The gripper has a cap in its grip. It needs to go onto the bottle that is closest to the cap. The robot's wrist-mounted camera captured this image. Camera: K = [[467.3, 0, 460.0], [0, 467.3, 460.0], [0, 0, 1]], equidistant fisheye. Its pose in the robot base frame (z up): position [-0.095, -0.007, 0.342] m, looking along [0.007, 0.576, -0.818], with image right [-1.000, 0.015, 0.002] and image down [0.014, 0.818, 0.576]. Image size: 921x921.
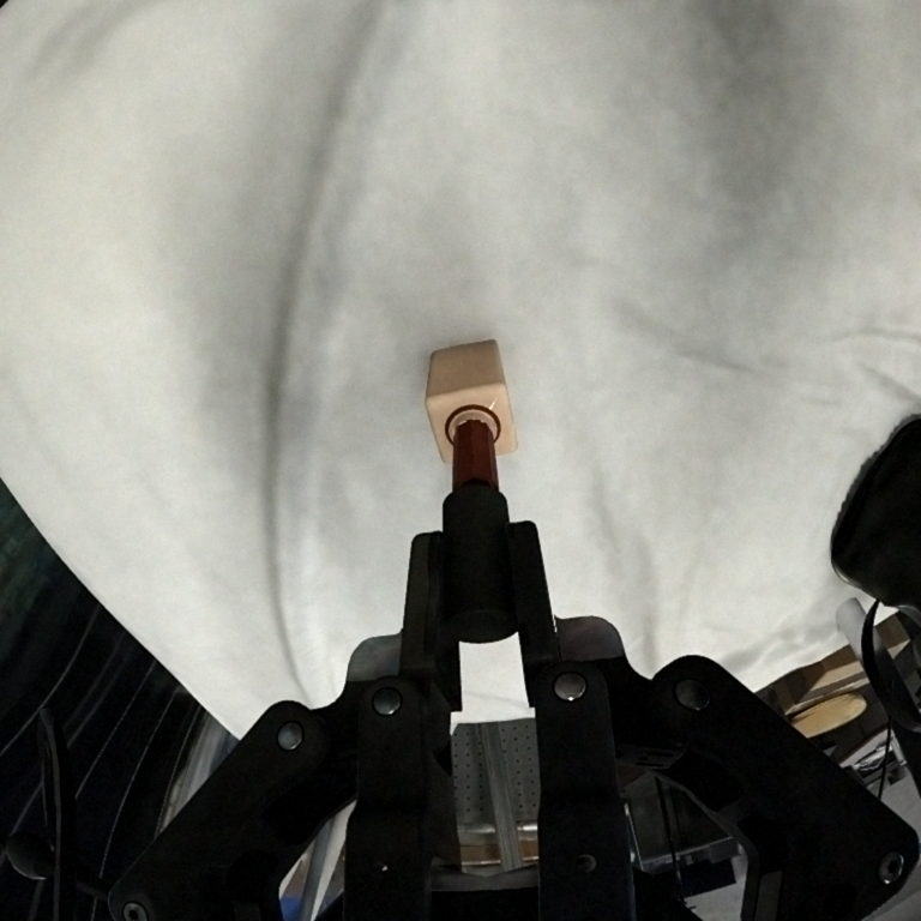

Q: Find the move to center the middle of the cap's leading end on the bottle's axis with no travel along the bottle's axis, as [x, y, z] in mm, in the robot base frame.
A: [-0.4, 0.5, 0.0]
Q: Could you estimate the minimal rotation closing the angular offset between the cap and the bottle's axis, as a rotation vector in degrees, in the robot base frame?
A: [9, 1, 0]
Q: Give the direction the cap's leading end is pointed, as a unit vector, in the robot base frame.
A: [0.02, -0.15, -0.99]
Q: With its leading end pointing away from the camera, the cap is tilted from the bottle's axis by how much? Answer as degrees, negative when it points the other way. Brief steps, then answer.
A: Leading end at [474, 506]
30 mm back along its center line: [481, 610]
If it were straight, that would be at [478, 598]
The difference has a component of 12.9 px away from the camera
At about 2.78 px/mm, that's 12.9 / 2.78 = 4.6 mm
Its rear end leans asin(4.6 / 30) = 9° that way, so its leading end points towards the camera
So: -9
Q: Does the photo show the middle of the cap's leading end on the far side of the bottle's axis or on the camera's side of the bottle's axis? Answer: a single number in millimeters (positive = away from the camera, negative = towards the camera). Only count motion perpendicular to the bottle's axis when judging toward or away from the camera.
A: -0.6
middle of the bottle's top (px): [475, 492]
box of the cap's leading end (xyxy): [442, 484, 507, 526]
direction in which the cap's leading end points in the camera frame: [-0.03, -0.69, 0.72]
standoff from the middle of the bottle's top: 6.4 mm
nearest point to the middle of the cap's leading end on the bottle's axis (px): [476, 507]
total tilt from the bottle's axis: 9°
